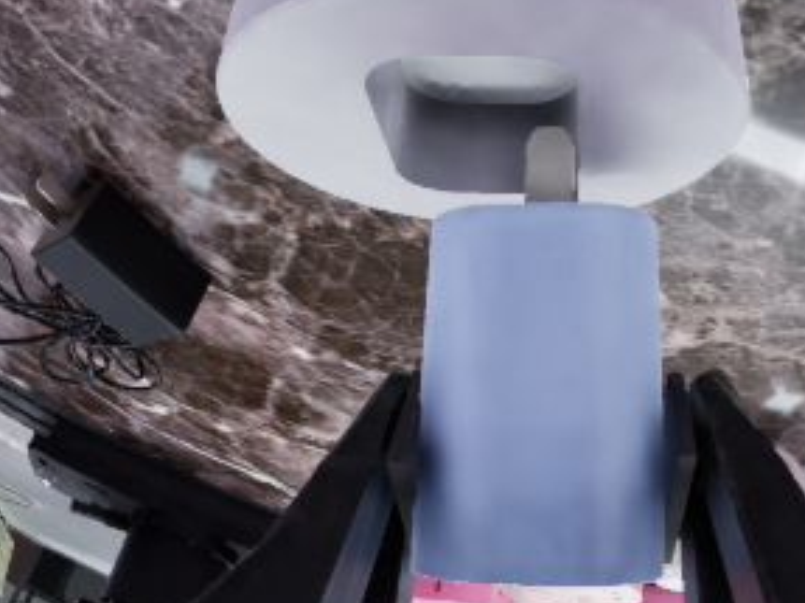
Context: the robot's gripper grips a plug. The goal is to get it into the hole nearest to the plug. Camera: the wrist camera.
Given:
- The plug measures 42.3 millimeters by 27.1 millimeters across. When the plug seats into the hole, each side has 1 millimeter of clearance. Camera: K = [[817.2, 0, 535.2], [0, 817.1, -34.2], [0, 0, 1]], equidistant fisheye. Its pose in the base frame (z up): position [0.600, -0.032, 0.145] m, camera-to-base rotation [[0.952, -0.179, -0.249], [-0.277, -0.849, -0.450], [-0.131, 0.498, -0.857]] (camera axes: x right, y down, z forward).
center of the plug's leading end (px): (554, 147)
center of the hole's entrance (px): (481, 136)
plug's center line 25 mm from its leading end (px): (551, 318)
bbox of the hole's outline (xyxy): [364, 55, 586, 193]
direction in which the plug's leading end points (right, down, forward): [0.02, -0.80, 0.59]
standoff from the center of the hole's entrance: 1.5 mm
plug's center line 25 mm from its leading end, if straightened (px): (553, 317)
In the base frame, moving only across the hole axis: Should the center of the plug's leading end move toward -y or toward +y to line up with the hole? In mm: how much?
+y, 3.2 mm
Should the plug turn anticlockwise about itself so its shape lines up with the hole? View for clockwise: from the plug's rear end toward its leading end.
no
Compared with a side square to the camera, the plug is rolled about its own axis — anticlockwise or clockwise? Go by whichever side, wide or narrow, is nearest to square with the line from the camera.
anticlockwise
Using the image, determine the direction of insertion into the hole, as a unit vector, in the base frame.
[0.00, 0.39, -0.92]
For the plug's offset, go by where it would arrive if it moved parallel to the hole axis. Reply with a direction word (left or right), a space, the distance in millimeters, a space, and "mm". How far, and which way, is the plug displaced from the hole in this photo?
right 10.5 mm
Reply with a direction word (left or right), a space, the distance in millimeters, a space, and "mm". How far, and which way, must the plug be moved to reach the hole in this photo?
left 10.5 mm
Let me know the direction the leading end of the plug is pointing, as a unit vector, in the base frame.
[0.02, 0.41, -0.91]
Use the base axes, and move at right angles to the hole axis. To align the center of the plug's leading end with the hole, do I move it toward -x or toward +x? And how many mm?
-x, 9.9 mm
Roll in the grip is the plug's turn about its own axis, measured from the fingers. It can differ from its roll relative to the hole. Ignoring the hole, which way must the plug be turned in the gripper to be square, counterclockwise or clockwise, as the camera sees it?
It must be turned clockwise in the gripper.
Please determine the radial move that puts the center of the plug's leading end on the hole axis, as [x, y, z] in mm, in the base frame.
[-9.9, 3.2, 1.4]
